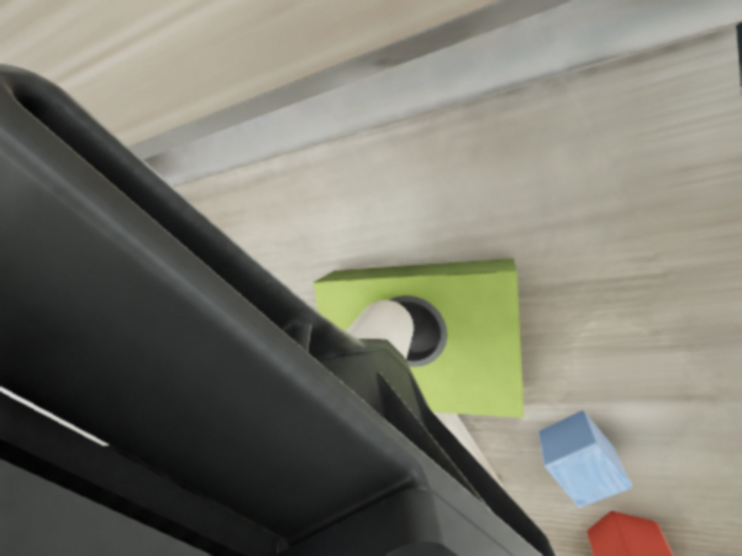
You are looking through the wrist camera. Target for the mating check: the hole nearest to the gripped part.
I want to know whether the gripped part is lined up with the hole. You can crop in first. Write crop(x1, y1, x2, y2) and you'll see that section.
crop(280, 220, 480, 420)
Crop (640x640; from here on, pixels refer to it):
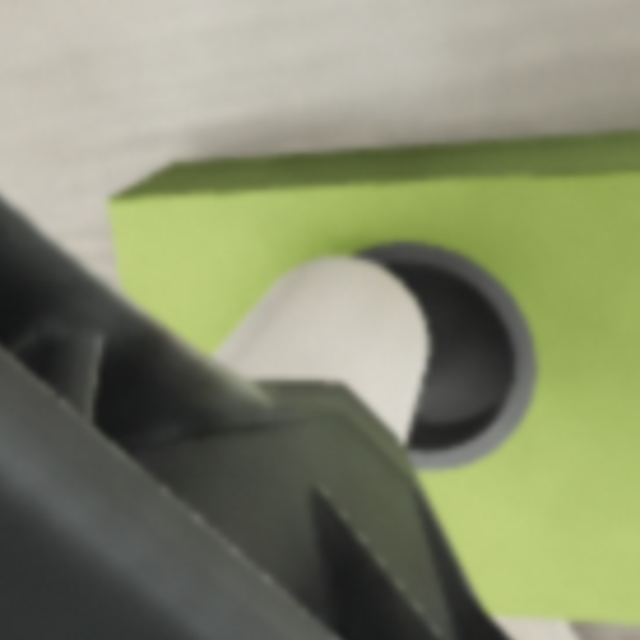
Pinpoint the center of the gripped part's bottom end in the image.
x=340, y=341
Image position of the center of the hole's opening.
x=412, y=358
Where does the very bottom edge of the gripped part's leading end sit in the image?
x=338, y=424
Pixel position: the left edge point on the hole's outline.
x=315, y=347
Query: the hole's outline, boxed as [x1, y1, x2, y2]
[316, 261, 514, 452]
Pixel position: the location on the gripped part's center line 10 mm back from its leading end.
x=330, y=359
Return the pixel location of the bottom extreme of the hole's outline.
x=410, y=451
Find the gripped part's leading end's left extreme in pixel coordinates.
x=254, y=334
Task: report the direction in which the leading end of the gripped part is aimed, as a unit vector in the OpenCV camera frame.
[0.19, -0.16, 0.97]
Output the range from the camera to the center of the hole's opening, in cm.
19.9 cm
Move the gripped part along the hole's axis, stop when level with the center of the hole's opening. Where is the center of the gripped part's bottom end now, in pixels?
x=345, y=333
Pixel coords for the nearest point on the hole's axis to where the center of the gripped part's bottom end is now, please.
x=408, y=366
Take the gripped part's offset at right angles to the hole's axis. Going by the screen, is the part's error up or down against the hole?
The error is up on the screen.
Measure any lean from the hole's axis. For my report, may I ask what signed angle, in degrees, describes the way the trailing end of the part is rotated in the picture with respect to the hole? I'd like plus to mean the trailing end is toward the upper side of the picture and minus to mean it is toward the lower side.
+5°
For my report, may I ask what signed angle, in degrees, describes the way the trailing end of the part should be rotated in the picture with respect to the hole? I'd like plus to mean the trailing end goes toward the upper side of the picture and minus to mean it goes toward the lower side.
-5°
